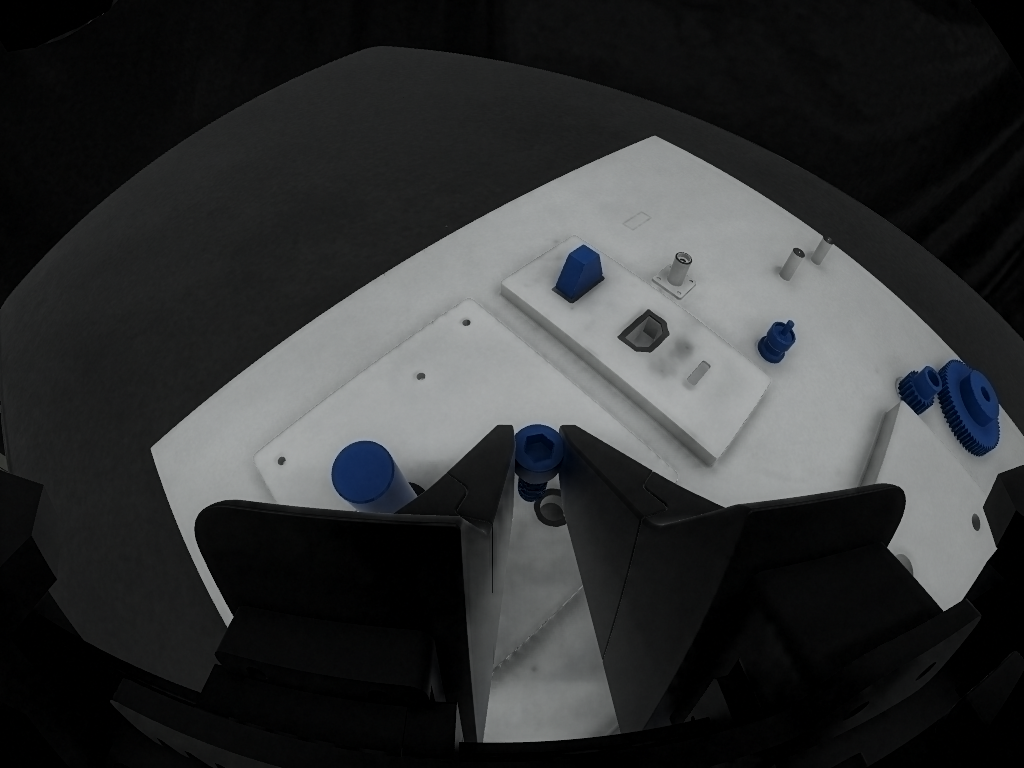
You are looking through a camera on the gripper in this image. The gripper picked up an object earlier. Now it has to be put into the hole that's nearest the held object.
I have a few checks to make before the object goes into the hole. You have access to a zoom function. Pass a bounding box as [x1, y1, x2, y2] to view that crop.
[450, 420, 590, 560]
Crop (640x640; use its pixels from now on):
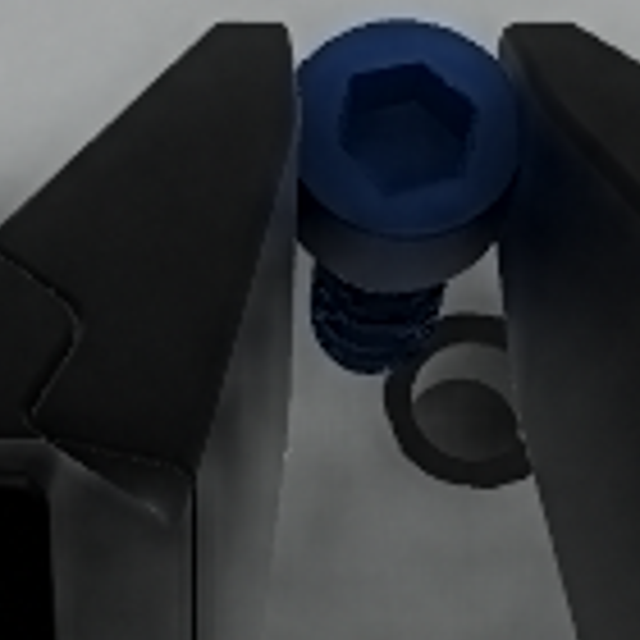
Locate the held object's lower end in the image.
[372, 314]
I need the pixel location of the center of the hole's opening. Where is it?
[474, 400]
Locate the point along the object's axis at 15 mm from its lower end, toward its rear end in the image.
[388, 224]
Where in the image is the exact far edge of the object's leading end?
[388, 258]
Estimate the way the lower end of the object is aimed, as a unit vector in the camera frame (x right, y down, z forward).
[-0.02, 0.56, 0.83]
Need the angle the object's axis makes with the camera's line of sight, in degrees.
20.7
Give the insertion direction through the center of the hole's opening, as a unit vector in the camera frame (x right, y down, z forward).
[-0.01, 0.52, 0.85]
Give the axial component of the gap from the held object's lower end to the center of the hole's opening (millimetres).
13.6
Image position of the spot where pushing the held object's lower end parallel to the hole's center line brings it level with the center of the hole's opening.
[361, 373]
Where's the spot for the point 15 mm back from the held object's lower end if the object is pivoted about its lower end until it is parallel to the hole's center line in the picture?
[386, 235]
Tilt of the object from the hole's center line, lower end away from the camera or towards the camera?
Towards
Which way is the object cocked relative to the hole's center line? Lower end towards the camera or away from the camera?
Towards
